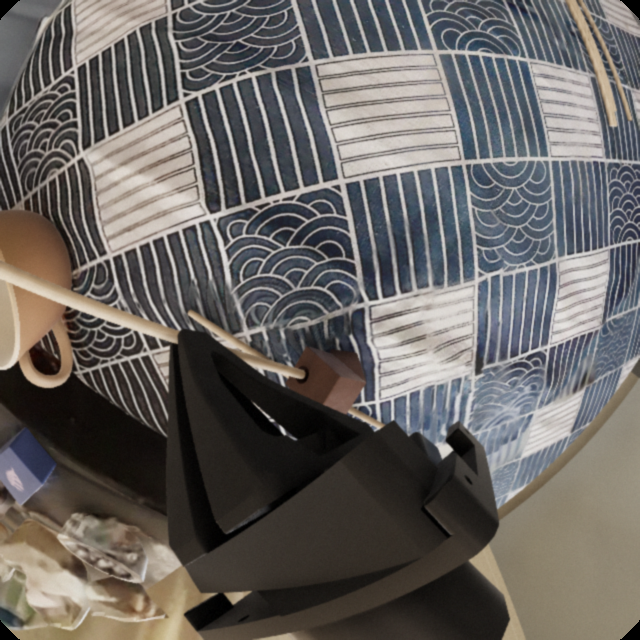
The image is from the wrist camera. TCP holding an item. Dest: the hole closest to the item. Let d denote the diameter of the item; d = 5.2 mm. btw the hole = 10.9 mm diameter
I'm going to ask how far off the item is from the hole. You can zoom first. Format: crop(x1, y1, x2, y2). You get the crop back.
crop(250, 330, 350, 430)
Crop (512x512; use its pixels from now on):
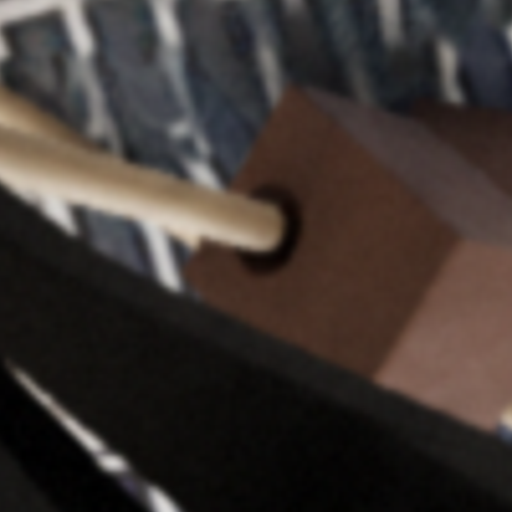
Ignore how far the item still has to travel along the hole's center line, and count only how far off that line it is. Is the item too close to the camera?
Yes.
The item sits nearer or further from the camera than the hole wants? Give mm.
Nearer, 2.9 mm.
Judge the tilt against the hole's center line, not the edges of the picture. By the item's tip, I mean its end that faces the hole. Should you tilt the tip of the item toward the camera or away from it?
toward
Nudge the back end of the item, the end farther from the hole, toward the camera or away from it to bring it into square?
Away from it
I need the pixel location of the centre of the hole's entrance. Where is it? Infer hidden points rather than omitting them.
(267,229)
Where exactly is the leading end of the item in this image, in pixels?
(268,228)
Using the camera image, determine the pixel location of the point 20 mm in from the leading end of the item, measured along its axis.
(143,194)
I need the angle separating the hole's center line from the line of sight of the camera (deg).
48
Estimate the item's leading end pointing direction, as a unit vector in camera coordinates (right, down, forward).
[0.58, 0.31, 0.75]
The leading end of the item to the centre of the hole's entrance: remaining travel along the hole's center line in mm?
2.4 mm
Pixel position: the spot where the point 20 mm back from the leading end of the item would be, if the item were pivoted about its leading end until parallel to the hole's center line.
(126,194)
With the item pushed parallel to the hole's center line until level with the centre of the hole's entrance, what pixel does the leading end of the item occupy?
(284,232)
